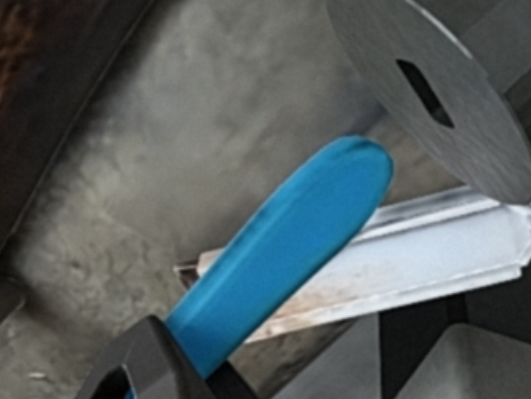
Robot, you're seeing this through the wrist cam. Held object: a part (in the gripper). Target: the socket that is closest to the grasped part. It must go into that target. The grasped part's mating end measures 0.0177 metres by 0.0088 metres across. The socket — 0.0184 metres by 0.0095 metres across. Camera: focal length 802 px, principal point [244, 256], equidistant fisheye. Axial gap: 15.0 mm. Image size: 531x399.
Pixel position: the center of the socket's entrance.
[425, 94]

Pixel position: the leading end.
[379, 146]

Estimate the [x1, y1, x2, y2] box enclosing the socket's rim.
[395, 59, 454, 128]

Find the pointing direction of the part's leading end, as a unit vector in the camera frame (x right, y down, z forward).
[0.69, -0.73, 0.02]

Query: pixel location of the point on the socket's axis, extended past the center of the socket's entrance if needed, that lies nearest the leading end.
[374, 139]

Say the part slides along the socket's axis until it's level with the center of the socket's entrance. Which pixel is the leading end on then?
[429, 101]

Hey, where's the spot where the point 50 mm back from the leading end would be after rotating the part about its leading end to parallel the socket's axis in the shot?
[200, 306]

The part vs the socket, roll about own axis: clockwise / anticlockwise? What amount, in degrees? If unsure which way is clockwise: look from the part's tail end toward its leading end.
Anticlockwise, 1°

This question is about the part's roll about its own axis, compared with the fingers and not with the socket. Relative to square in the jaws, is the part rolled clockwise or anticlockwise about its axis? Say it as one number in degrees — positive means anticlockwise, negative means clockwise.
2

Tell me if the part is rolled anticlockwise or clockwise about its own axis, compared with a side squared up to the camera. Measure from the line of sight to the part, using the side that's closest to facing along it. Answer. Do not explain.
Clockwise

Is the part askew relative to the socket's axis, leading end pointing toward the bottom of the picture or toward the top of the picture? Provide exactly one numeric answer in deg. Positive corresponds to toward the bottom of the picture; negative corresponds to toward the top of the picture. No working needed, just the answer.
-5

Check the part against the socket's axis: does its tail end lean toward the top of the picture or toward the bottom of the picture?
Down

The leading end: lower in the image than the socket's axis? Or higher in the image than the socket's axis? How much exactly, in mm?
Lower, 1.7 mm
